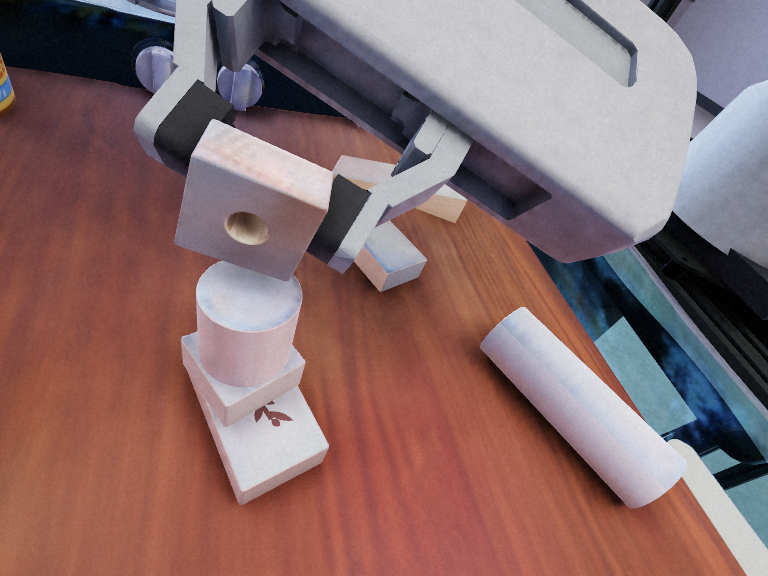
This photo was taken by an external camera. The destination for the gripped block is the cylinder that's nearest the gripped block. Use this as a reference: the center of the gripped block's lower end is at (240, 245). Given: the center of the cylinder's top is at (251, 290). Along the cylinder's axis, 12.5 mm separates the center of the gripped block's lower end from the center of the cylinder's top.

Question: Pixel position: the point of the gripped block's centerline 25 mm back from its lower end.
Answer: (265, 176)

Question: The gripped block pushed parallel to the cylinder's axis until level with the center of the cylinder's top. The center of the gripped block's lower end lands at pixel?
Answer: (238, 277)

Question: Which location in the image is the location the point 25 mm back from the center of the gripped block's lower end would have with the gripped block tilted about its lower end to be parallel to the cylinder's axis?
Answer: (245, 165)

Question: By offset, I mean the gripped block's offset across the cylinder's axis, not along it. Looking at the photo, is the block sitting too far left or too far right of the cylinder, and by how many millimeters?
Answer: Too far left, 3.9 mm

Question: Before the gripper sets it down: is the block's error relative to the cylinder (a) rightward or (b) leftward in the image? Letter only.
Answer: b

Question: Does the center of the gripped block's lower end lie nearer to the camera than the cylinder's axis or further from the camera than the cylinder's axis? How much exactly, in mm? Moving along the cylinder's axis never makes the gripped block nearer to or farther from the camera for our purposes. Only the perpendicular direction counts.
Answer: Further, 4.8 mm

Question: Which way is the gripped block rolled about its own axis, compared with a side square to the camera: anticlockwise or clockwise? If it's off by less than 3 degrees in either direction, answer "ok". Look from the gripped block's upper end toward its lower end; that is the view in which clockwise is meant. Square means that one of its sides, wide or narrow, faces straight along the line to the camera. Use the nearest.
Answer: ok

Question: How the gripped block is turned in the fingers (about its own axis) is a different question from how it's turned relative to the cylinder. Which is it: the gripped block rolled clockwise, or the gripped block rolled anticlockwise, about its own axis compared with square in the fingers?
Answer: Anticlockwise

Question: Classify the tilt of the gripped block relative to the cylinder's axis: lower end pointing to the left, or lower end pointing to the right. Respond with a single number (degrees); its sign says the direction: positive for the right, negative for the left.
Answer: -10.8

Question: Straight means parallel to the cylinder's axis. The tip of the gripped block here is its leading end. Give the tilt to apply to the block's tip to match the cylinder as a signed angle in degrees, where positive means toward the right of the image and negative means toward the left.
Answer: +10.8°

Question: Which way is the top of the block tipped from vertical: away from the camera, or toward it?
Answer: toward

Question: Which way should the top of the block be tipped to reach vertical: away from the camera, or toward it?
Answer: away
